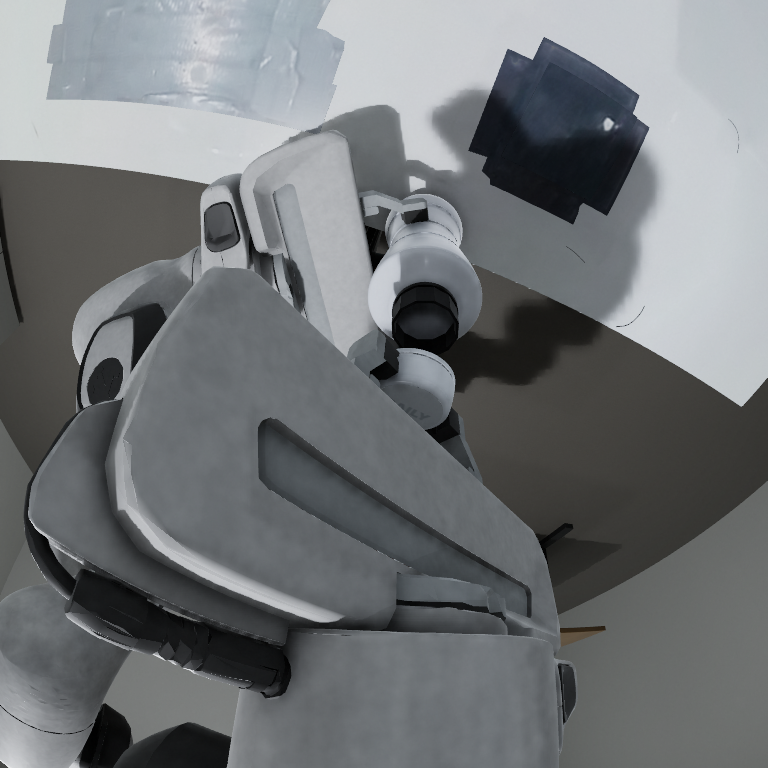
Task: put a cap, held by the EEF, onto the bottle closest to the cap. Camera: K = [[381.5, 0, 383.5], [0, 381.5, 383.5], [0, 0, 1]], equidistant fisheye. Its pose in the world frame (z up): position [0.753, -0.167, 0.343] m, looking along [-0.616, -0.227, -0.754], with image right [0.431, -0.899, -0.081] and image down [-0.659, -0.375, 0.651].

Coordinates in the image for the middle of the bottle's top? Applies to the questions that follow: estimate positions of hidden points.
(425, 330)
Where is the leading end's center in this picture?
(413, 377)
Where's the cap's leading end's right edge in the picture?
(455, 382)
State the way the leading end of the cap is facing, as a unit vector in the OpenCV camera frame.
[0.21, -0.74, 0.64]
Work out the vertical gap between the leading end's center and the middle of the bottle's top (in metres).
0.0205 m
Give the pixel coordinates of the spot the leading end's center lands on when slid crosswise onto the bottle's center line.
(425, 354)
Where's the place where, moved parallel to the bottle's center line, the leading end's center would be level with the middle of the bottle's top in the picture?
(414, 352)
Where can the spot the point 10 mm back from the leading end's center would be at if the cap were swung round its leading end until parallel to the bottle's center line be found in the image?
(413, 391)
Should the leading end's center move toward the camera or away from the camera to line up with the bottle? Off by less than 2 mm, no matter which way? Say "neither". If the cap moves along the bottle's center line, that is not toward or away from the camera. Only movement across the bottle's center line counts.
Toward
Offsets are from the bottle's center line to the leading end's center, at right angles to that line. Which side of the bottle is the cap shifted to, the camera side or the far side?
The far side, 14.2 mm.
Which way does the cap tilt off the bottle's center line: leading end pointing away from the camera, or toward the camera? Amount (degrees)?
Toward, 8°
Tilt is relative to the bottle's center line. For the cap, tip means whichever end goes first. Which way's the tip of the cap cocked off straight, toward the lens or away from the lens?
Toward
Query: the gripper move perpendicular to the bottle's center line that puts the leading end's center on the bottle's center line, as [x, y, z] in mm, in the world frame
[14.9, 2.1, 0.0]
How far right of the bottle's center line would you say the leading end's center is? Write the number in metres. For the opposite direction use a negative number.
-0.0052
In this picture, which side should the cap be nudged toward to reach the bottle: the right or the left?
It should be nudged toward the right.
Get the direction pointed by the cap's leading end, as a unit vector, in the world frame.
[0.18, -0.05, -0.98]
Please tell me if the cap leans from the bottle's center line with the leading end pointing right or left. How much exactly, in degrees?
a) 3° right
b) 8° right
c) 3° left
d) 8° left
b
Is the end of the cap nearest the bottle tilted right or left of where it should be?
right
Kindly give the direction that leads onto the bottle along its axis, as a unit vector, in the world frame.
[0.00, 0.00, -1.00]
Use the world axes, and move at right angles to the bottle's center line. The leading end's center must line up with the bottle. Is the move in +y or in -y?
+y
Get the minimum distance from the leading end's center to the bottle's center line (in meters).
0.0151 m
